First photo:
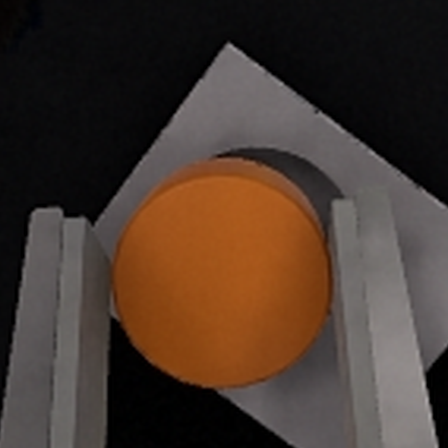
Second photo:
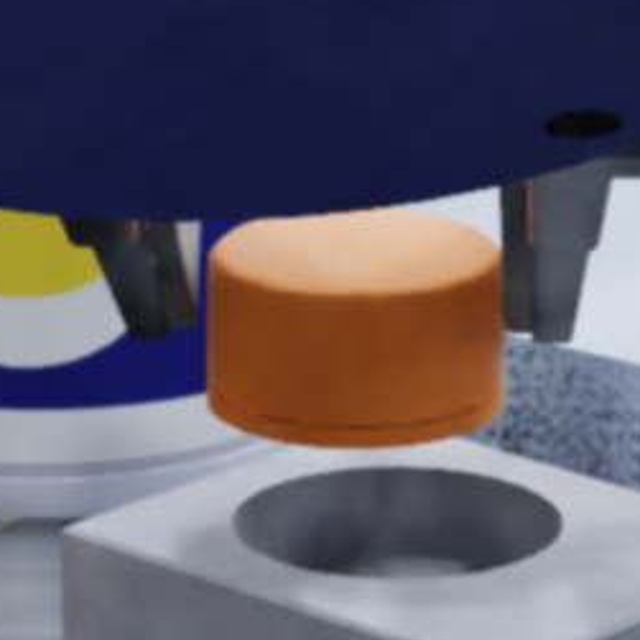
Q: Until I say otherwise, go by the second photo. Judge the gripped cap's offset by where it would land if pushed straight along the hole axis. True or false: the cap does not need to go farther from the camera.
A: True
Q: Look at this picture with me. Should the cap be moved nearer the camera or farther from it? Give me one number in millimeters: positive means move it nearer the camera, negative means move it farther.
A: +2.0 mm
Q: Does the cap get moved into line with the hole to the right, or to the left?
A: right
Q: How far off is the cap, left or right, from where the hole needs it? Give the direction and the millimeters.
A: 4.6 mm left
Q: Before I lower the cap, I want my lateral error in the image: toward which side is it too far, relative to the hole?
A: The left.
